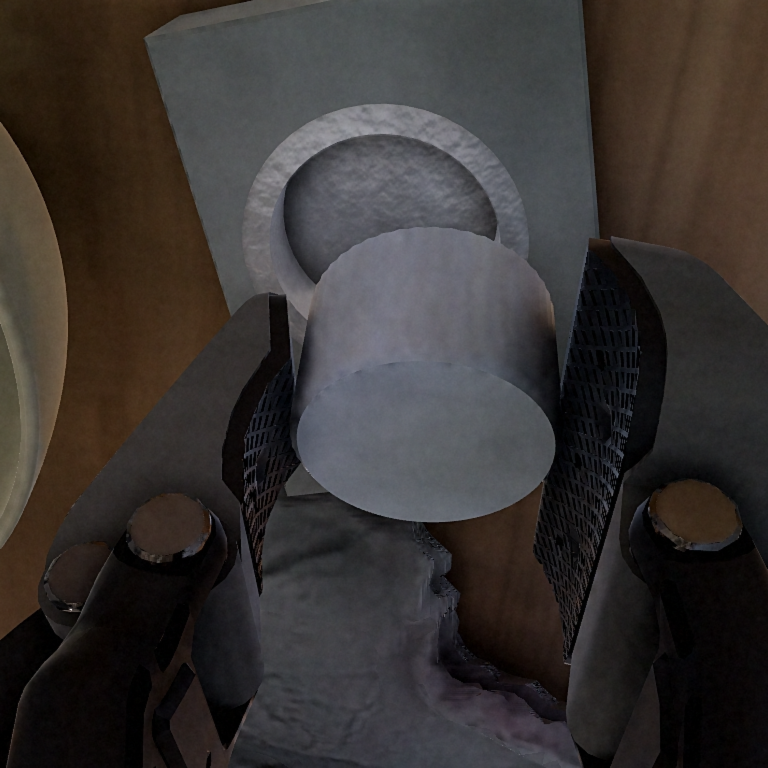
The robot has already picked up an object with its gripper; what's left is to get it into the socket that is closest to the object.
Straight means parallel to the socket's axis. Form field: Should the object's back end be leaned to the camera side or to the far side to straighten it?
The back end should be leaned 16° to the camera side.
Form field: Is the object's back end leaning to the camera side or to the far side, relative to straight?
The back end leans 16° to the far side.
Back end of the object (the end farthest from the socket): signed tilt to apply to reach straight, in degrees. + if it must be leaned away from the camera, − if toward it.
-16°
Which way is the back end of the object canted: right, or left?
It's canted right.
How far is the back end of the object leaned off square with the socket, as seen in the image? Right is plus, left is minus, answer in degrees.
2°
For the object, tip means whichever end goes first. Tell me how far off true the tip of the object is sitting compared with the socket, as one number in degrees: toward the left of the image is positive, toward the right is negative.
2°
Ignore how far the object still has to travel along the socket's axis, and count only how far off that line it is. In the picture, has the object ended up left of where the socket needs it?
No
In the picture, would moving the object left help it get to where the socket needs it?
Yes
